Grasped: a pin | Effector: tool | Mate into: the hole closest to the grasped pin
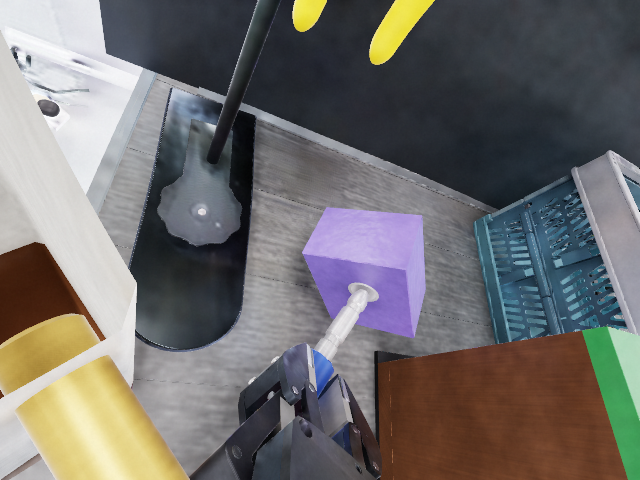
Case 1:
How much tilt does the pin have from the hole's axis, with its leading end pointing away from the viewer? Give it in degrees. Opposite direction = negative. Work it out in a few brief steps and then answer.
Leading end at (364, 292)
50 mm back along its center line: (323, 353)
If it were straight, that would be at (338, 362)
The difference has a component of 0.6 px toward the viewer
At about 0.55 px/mm, that's 0.6 / 0.55 = 1.1 mm
Its tail end leans asin(1.1 / 50) = 1° that way, so its leading end points away from the viewer
=> 1
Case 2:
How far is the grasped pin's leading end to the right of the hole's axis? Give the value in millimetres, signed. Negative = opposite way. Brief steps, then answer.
Leading end at (364, 292), hole at (363, 292)
Gap along the axis ≈ 2.3 mm
Pushed straight in, it lands at (365, 289)
Its miss has a component of 0.9 px to the right
Scale that way ≈ 1.49 px/mm
Offset = 0.9 / 1.49 = 0.6 mm
=> 0.6
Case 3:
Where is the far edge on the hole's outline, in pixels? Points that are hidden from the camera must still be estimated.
(361, 298)
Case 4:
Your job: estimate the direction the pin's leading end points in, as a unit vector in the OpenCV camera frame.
[0.55, -0.63, 0.54]
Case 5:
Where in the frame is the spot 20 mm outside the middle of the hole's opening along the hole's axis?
(353, 317)
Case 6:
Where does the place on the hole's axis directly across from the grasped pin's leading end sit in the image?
(362, 295)
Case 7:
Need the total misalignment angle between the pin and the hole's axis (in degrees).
12
